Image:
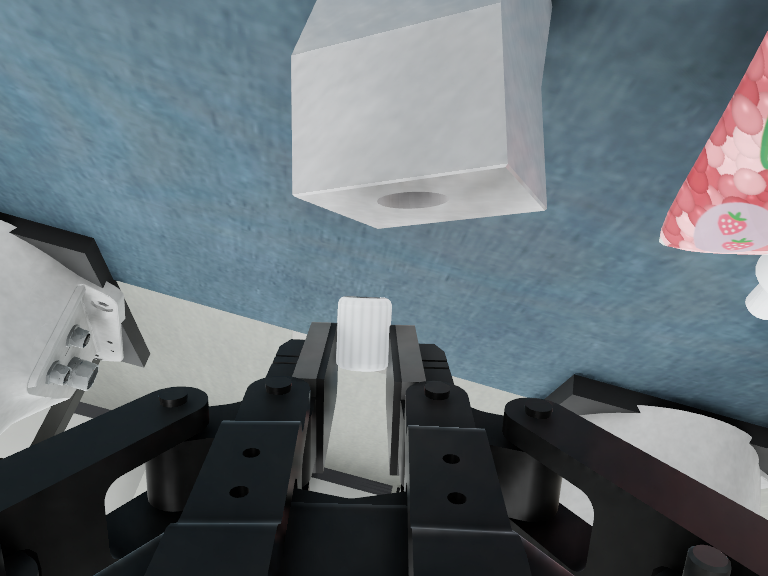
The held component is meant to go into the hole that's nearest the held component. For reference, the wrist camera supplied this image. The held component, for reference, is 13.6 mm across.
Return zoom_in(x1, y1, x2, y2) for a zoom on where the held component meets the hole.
zoom_in(250, 150, 490, 390)
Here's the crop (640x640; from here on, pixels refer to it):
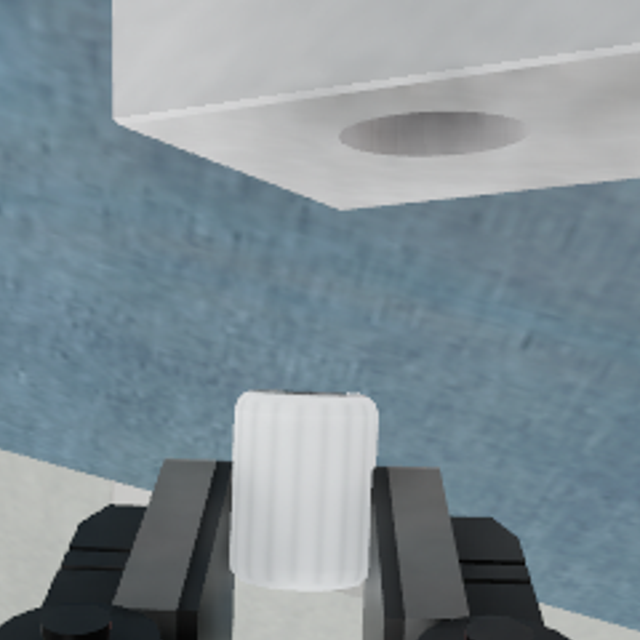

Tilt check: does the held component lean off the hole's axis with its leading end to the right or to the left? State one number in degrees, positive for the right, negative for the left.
+4

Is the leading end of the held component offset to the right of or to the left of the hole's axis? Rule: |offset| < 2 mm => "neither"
left

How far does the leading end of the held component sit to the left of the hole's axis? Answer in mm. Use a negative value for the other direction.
+12.8

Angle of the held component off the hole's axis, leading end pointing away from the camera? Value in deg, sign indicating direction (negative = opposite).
-6

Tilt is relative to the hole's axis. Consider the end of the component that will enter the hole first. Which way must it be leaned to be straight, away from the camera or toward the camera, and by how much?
Away from the camera, 6°

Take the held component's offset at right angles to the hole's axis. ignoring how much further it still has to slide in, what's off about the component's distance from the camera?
it's too far

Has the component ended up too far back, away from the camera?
Yes

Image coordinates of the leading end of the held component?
(307, 392)

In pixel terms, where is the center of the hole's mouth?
(434, 135)

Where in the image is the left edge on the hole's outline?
(337, 137)

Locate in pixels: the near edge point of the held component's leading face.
(304, 394)

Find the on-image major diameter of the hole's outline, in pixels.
191 px

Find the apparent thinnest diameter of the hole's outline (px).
45 px

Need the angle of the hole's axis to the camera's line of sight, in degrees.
77°

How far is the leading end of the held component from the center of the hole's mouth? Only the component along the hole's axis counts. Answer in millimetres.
24.3 mm

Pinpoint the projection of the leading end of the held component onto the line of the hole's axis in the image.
(441, 387)

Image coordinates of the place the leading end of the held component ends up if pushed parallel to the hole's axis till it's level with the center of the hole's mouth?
(302, 145)
